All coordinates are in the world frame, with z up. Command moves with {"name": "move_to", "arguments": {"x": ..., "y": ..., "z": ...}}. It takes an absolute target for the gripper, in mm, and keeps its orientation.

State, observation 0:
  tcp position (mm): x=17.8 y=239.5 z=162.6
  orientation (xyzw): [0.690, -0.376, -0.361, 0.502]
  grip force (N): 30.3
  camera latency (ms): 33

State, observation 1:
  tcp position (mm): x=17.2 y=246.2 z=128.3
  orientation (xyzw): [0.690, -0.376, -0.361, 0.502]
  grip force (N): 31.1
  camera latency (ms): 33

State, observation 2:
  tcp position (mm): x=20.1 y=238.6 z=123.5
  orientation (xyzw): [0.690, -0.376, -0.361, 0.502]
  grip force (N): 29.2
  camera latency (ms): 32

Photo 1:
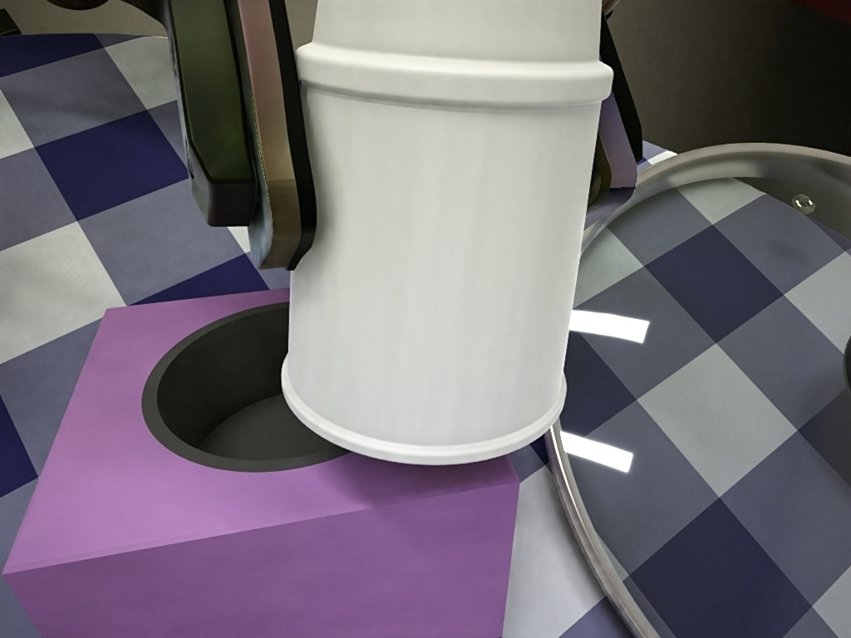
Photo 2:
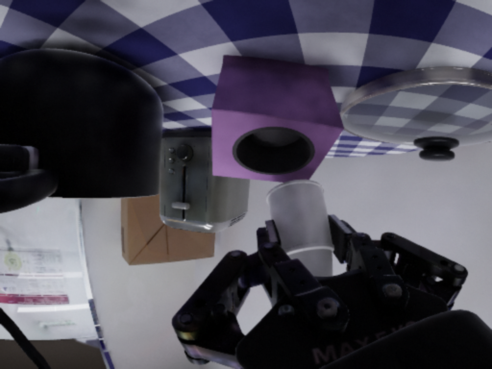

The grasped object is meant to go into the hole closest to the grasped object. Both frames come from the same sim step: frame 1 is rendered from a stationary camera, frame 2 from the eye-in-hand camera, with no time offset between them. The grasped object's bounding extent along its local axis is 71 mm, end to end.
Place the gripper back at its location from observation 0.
{"name": "move_to", "arguments": {"x": 17.8, "y": 239.5, "z": 162.6}}

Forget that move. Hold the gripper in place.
{"name": "move_to", "arguments": {"x": 20.1, "y": 238.6, "z": 123.5}}
